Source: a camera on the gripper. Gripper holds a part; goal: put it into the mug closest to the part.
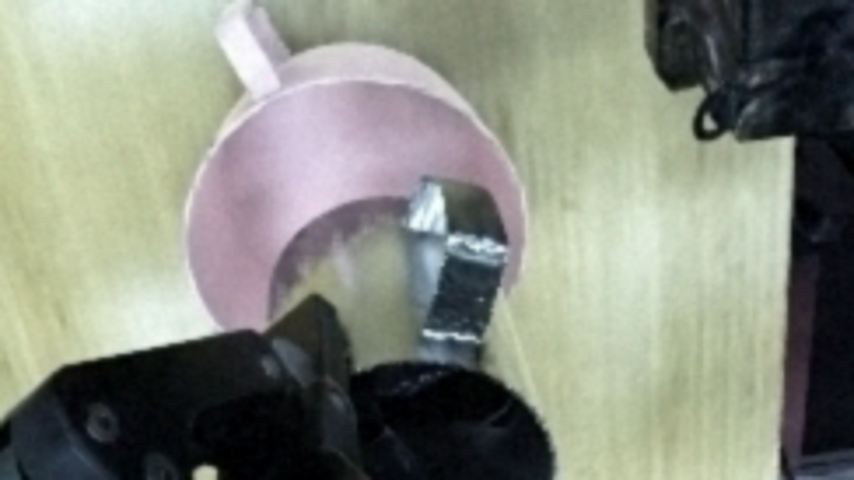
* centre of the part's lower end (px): (382, 300)
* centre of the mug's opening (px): (355, 244)
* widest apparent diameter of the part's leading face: 227 px
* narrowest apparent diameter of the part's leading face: 199 px
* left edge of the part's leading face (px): (270, 313)
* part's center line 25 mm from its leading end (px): (389, 342)
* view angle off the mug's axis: 26.5°
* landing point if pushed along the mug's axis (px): (376, 259)
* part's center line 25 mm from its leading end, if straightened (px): (389, 342)
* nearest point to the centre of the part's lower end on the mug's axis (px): (359, 284)
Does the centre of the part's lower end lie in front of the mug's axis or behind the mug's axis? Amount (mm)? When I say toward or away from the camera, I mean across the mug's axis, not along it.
behind, 6.7 mm
